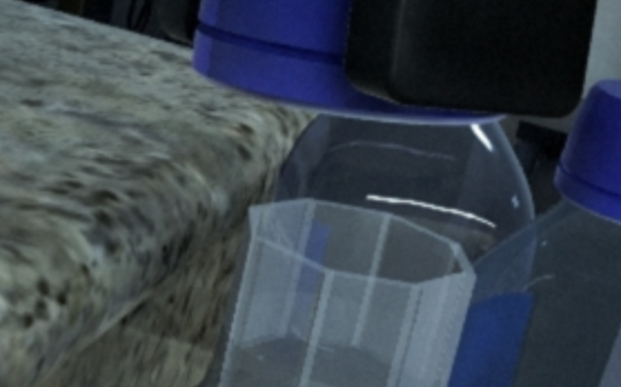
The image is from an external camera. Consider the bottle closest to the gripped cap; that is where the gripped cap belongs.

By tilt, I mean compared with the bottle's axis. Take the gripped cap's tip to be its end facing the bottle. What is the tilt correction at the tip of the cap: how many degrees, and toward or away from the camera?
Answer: 3° away from the camera

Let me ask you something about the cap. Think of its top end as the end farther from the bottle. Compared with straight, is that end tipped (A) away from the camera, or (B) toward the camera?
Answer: A

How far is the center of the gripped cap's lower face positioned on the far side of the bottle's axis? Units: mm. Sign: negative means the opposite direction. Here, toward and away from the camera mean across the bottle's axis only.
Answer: -10.0

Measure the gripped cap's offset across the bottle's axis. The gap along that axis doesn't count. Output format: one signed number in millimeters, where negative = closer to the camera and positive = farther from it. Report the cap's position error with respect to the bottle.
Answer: -10.0

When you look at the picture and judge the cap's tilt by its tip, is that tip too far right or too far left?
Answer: The tip is too far right.
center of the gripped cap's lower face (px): (356, 93)
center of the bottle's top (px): (361, 240)
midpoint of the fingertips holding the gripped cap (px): (347, 73)
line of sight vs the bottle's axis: 72 degrees
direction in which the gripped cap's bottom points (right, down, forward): [-0.15, 0.97, 0.19]
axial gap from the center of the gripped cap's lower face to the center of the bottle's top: 17.7 mm
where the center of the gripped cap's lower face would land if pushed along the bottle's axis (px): (316, 261)
